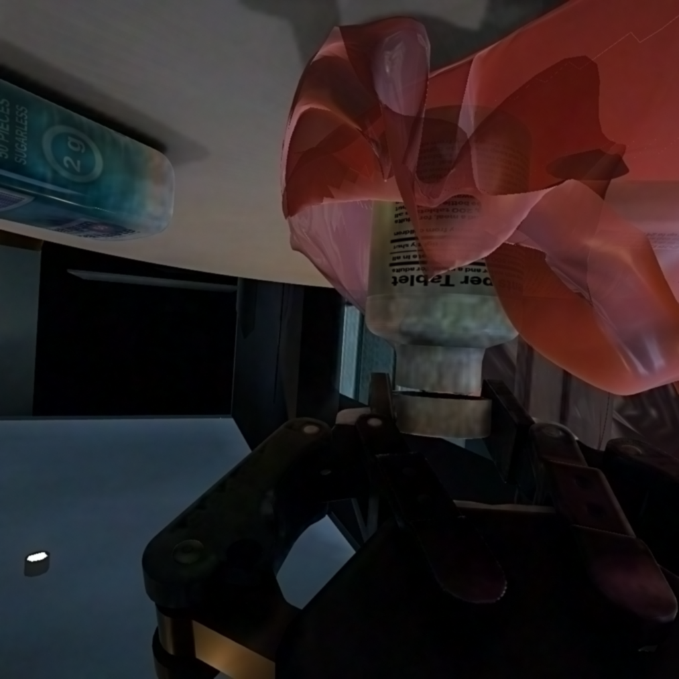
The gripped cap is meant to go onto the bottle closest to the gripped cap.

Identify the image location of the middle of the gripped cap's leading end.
(436, 395)
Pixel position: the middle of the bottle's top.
(436, 386)
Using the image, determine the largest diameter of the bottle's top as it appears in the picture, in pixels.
85
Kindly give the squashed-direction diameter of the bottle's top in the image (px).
9
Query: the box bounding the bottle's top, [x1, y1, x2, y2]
[395, 381, 479, 392]
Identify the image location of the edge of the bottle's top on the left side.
(394, 383)
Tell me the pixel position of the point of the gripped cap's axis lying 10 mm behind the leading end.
(435, 421)
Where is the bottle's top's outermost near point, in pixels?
(436, 391)
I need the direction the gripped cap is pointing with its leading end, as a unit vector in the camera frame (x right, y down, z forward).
[0.06, -1.00, 0.06]
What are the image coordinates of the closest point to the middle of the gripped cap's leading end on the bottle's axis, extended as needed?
(436, 395)
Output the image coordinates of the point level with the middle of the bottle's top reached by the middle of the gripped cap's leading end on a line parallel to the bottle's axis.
(437, 386)
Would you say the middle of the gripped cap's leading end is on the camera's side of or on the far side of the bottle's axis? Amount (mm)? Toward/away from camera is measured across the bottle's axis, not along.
Can't tell exactly from this view: somewhere between 0 mm and 15 mm to the far side. A closer look or another angle would help.
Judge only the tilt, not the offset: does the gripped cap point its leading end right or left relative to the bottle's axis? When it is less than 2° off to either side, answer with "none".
none
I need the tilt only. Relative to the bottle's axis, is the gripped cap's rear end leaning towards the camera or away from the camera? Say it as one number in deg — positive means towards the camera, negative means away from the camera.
4
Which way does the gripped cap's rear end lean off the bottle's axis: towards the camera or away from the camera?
towards
